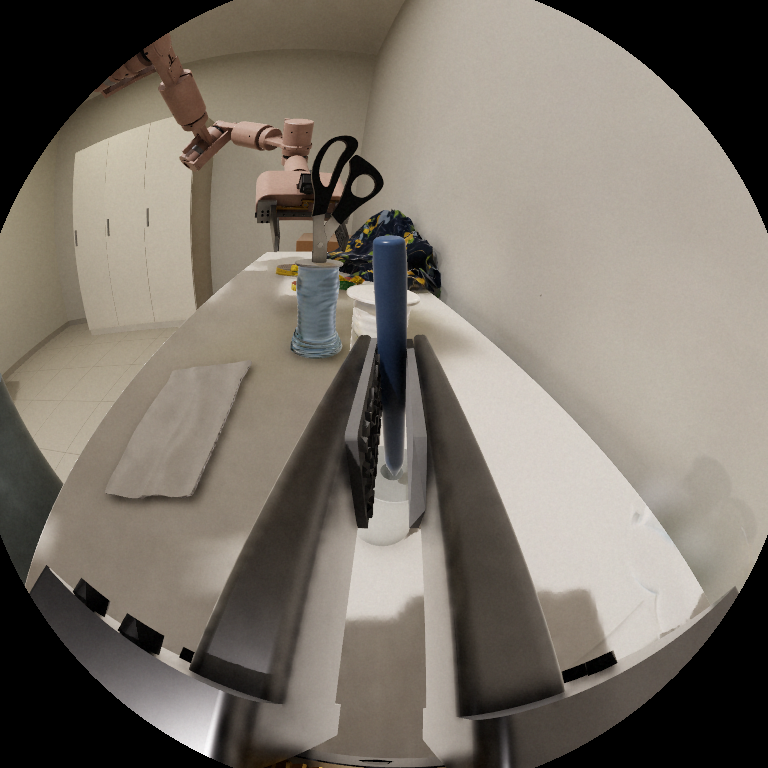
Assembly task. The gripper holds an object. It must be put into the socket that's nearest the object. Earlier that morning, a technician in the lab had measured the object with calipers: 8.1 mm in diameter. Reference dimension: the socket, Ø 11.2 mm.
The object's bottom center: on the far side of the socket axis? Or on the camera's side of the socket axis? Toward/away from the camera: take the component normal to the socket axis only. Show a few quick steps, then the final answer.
Bottom at [394, 475], socket at [391, 471]
Gap along the axis ≈ 7.3 mm
Pushed straight in, it lands at [392, 485]
Its miss has a component of 13.1 px towards the camera
Scale that way ≈ 1.58 px/mm
Offset = 13.1 / 1.58 = 8.3 mm
Answer: Camera's side
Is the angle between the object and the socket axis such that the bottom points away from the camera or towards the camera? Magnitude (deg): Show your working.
If it were straight, the object would be seen about 40° from end-on
It's seen about 30° from end-on
Its upper end leans 40 - 30 = 10° towards the camera, so its bottom points away from the camera
Answer: 10° away
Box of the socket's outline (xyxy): [380, 462, 403, 480]
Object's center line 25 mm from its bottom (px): [394, 442]
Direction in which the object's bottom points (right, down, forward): [0.04, 0.75, 0.66]
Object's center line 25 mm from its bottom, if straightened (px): [403, 436]
